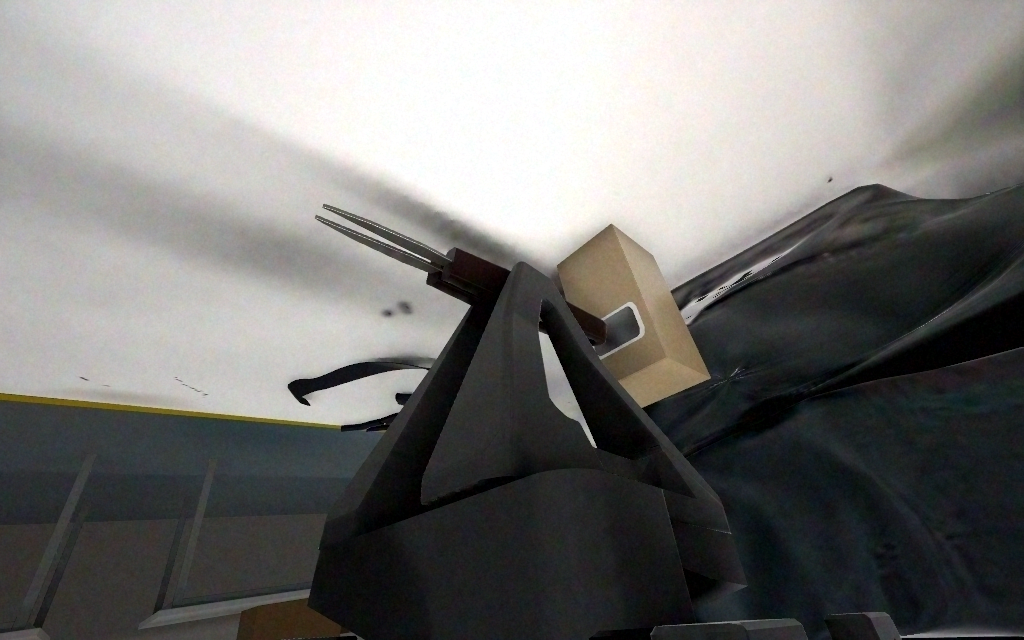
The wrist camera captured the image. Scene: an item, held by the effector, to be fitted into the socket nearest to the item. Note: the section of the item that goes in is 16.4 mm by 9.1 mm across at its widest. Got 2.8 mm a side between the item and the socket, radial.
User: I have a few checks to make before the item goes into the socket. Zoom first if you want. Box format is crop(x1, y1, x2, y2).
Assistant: crop(530, 270, 680, 420)
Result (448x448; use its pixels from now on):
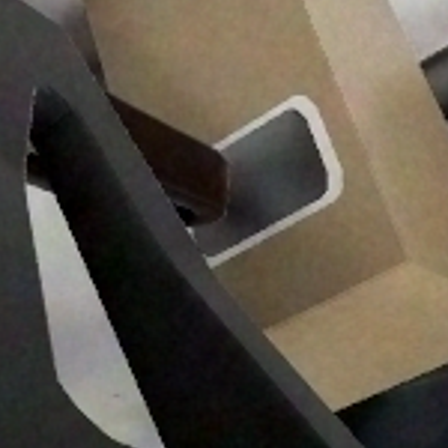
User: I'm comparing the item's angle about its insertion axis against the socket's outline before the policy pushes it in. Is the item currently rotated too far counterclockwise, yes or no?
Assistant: No.
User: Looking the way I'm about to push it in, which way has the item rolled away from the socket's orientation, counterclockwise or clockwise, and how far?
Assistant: Clockwise, 24°.
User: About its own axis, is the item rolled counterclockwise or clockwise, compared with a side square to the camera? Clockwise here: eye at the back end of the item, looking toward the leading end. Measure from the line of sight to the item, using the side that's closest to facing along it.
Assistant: Counterclockwise
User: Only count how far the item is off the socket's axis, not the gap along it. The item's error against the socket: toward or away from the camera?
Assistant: Toward
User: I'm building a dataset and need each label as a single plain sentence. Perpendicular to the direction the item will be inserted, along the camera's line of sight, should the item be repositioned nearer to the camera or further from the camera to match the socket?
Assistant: It should be repositioned further from the camera.
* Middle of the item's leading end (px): (201, 201)
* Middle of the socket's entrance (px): (250, 183)
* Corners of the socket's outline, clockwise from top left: (175, 177), (299, 101), (334, 190), (202, 263)
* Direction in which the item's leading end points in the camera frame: [0.73, 0.30, 0.62]
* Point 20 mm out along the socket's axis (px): (163, 142)
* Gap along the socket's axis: 12.4 mm
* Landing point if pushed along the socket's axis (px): (254, 224)
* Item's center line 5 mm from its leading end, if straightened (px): (178, 191)
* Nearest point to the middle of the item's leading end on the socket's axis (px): (198, 159)
